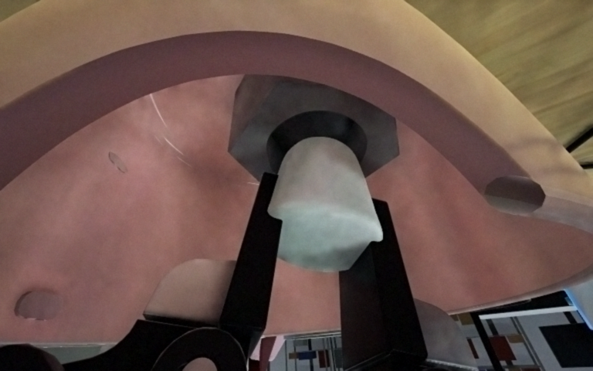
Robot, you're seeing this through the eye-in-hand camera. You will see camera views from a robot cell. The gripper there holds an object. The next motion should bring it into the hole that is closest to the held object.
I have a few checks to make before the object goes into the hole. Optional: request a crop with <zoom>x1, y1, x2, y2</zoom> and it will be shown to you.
<zoom>200, 40, 420, 260</zoom>
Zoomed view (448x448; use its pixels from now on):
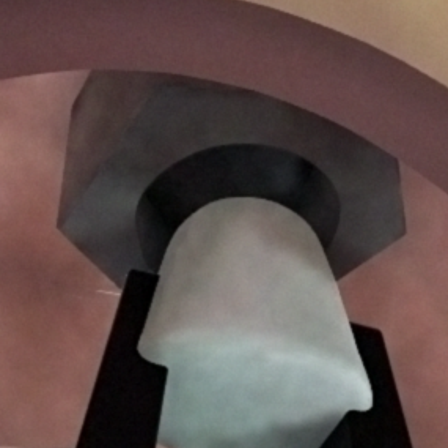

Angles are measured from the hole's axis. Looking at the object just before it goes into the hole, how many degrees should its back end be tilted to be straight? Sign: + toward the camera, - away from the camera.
-16°

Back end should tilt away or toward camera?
away

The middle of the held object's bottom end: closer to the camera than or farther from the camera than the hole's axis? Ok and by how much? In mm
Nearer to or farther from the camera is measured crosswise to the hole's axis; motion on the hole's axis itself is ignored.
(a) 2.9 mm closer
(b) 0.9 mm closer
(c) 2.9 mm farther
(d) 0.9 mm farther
c

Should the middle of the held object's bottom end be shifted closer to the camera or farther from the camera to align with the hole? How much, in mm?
closer, 2.9 mm

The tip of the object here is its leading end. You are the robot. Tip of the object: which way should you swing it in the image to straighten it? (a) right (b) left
b

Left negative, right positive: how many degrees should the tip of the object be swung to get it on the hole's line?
-6°
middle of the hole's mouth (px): (240, 233)
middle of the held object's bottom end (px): (244, 269)
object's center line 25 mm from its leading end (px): (243, 391)
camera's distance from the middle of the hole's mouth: 8.0 cm
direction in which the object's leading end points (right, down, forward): [0.08, -0.65, 0.76]
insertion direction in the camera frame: [-0.07, -0.82, 0.57]
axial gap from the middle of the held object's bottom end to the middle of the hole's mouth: 5.4 mm
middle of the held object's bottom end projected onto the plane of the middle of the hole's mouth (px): (240, 244)
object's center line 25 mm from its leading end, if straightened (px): (269, 415)
